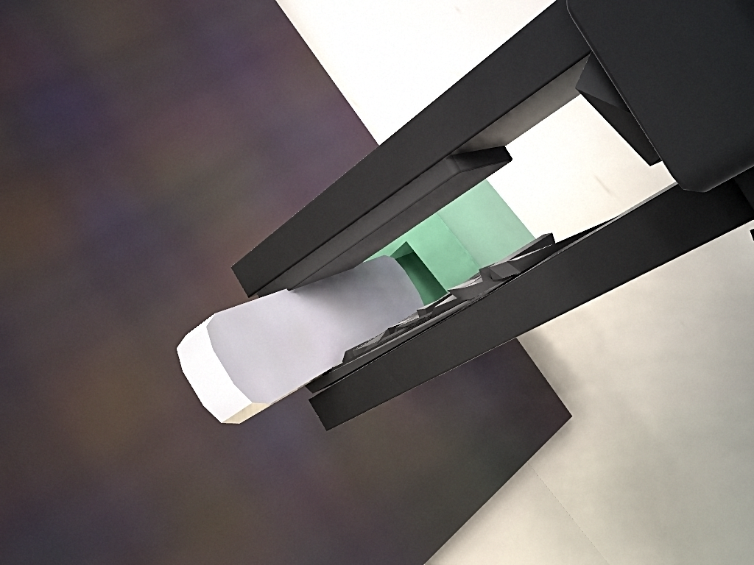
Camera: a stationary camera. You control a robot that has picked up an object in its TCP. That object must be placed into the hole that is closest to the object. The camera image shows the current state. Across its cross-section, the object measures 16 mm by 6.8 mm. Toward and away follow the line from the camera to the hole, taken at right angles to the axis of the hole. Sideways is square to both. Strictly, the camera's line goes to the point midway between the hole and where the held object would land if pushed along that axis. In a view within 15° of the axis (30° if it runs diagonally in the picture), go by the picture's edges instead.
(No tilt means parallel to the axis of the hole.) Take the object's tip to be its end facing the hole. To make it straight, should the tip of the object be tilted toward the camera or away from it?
The tip should be tilted 3° toward the camera.
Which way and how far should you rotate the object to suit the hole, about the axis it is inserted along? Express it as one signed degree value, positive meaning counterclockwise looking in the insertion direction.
+7°
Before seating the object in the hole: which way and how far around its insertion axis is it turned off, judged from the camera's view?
clockwise 7°
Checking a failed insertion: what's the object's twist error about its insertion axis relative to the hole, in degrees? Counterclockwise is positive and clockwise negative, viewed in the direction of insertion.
-7°
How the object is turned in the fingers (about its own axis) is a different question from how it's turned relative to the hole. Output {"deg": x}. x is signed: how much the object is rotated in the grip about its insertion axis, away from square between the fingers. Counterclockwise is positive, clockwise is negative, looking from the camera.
{"deg": 2}
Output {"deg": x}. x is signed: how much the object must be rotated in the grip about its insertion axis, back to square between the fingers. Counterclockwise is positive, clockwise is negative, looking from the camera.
{"deg": -2}
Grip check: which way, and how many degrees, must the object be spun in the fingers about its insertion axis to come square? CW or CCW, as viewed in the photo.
CW 2°
